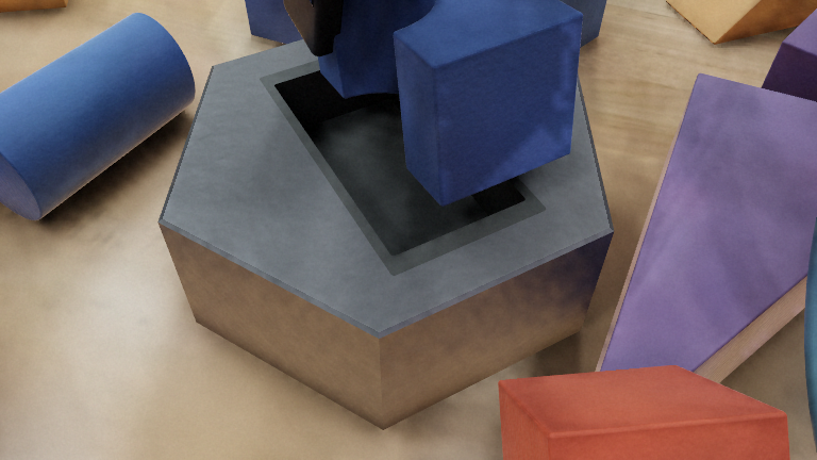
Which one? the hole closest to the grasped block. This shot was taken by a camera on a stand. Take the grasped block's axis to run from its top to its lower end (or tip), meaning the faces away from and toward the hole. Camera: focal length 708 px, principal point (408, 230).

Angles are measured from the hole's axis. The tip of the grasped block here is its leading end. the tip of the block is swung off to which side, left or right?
right

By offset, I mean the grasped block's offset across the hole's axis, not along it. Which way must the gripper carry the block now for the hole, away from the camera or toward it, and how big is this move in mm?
Toward the camera, 4 mm.

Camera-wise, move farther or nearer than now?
Nearer

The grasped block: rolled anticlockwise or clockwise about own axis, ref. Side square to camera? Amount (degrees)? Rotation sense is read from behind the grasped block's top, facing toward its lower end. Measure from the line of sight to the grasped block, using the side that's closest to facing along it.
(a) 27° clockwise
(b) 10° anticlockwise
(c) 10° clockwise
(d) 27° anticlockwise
d

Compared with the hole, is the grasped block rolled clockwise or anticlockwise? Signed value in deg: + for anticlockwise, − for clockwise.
-1

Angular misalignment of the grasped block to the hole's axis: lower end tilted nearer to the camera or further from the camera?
Nearer

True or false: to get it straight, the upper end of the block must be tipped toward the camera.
True

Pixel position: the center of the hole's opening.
(390, 137)

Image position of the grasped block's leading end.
(433, 110)

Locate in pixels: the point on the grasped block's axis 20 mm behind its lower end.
(429, 44)

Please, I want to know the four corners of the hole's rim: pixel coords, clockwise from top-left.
(273, 84), (389, 48), (527, 200), (392, 256)

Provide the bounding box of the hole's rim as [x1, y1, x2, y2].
[273, 48, 527, 256]

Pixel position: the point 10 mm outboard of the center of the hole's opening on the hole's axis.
(389, 109)

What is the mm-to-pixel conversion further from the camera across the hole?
2.4

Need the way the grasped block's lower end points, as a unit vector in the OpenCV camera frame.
[0.08, 0.73, 0.68]

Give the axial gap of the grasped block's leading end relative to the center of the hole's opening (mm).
6

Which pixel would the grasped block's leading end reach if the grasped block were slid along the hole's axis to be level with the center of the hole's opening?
(432, 127)
